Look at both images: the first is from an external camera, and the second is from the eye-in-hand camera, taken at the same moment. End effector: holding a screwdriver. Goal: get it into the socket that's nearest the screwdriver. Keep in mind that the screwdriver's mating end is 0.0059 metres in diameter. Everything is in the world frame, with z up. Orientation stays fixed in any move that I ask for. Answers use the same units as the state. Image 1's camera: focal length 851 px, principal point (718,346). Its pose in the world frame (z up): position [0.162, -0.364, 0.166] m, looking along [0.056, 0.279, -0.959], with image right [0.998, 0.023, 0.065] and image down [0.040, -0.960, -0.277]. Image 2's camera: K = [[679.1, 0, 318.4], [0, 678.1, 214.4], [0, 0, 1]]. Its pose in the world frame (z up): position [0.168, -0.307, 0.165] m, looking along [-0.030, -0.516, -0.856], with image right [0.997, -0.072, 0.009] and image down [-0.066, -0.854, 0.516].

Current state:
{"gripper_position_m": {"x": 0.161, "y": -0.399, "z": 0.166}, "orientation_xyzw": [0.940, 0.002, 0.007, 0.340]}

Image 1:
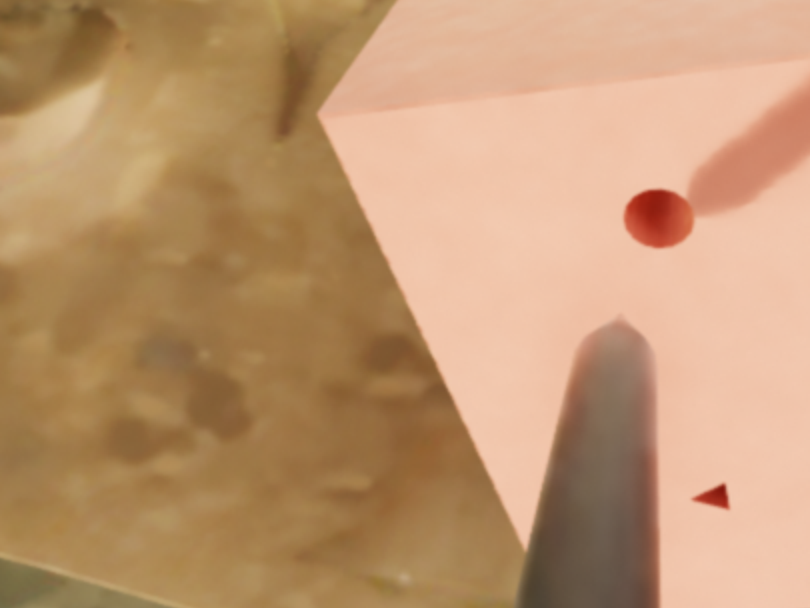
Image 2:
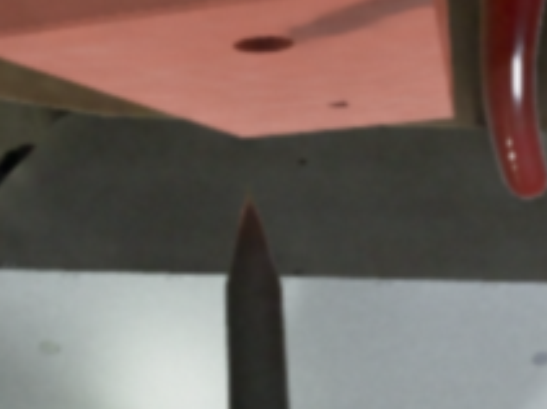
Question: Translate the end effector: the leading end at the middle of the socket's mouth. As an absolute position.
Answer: {"x": 0.164, "y": -0.386, "z": 0.157}
